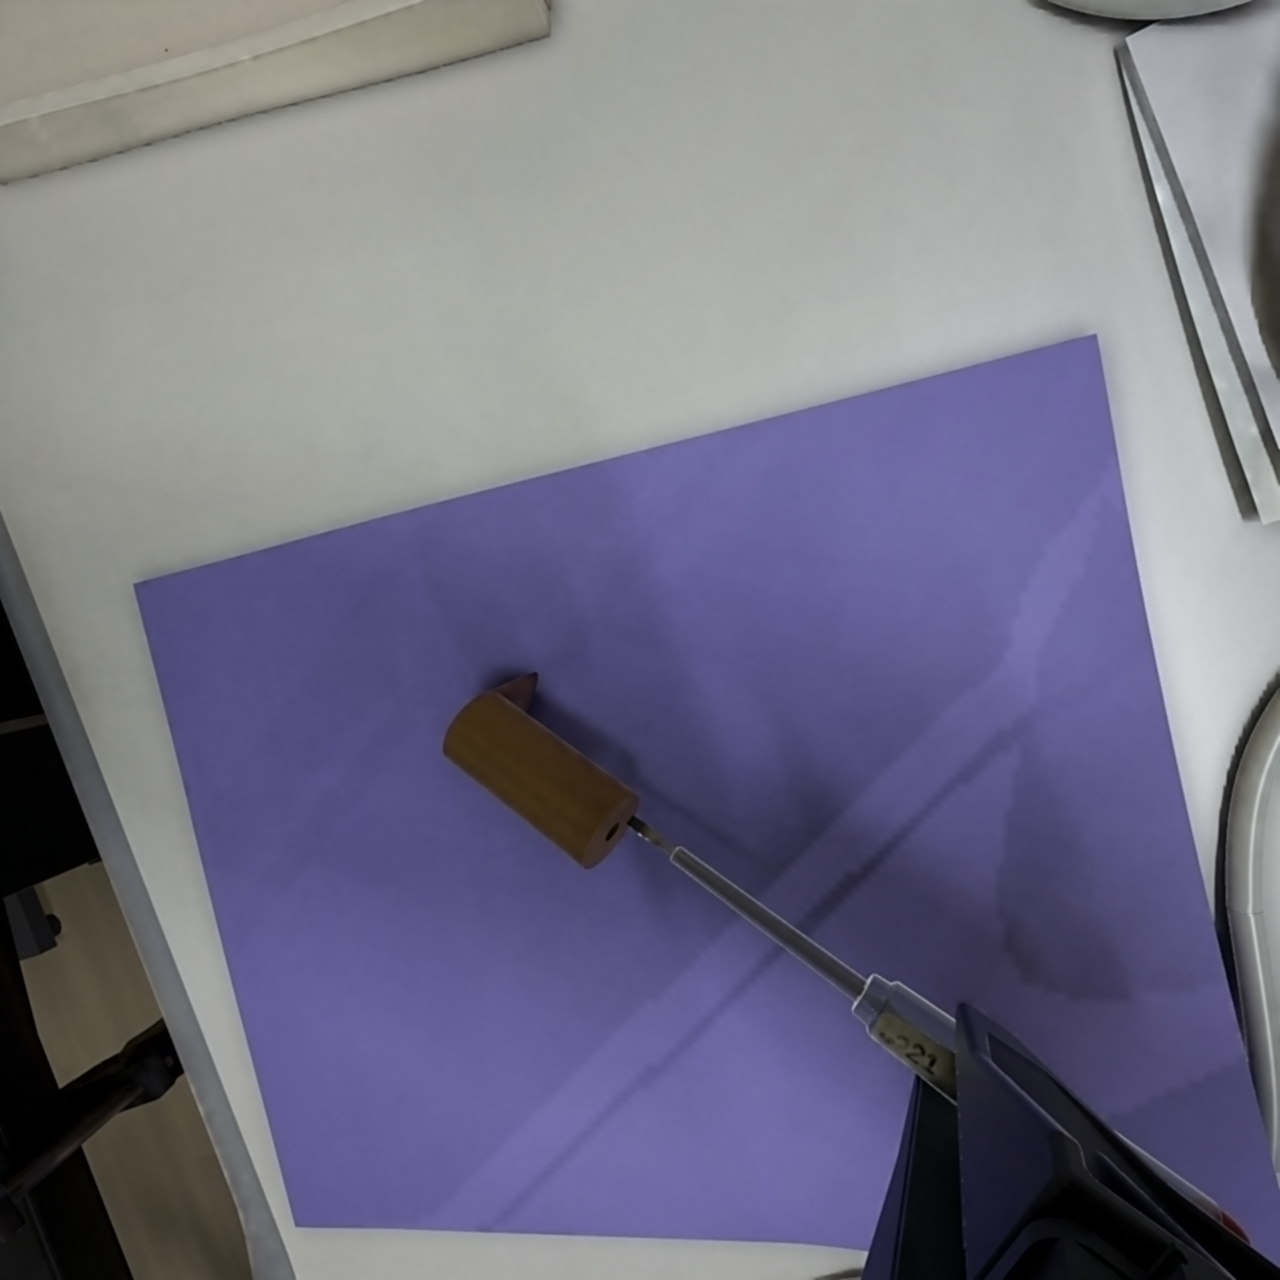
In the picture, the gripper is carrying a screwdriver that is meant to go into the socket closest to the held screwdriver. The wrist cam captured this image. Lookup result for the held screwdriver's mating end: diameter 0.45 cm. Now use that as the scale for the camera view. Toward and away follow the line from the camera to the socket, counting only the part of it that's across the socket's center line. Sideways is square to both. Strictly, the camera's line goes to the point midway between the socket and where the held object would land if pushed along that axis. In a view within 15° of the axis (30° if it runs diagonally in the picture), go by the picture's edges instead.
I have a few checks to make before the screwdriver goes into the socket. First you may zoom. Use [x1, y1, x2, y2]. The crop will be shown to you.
[580, 760, 760, 940]
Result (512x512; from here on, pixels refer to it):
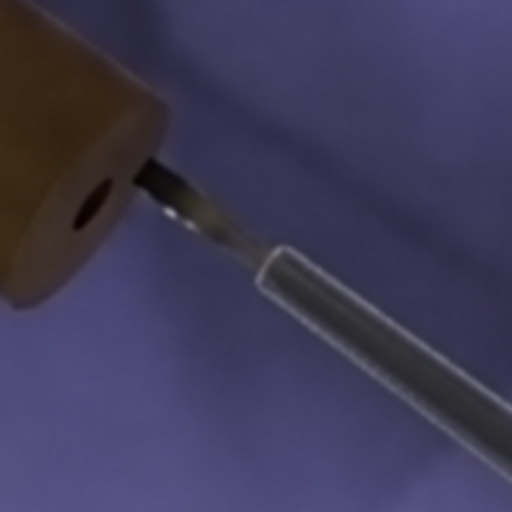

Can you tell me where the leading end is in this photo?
[141, 169]

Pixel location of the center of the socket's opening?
[93, 204]

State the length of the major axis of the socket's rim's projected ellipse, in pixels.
65

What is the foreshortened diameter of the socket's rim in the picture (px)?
17

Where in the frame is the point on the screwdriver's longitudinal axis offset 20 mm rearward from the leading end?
[322, 303]

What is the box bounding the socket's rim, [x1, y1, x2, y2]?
[72, 177, 113, 231]

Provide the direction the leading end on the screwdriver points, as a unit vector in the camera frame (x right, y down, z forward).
[-0.79, -0.49, 0.37]

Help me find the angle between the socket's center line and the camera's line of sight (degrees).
75

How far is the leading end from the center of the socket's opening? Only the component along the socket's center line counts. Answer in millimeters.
1.8 mm

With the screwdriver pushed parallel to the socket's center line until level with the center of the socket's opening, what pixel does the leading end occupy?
[125, 157]

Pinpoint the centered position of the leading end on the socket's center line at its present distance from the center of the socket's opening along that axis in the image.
[108, 216]

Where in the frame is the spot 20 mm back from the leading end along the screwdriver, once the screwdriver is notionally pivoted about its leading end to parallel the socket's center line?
[322, 304]

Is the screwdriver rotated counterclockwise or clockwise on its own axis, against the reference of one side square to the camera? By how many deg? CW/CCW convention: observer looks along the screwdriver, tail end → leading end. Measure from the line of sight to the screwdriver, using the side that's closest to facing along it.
12 degrees clockwise

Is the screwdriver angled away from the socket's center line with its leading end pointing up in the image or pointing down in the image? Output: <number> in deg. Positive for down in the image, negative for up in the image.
0
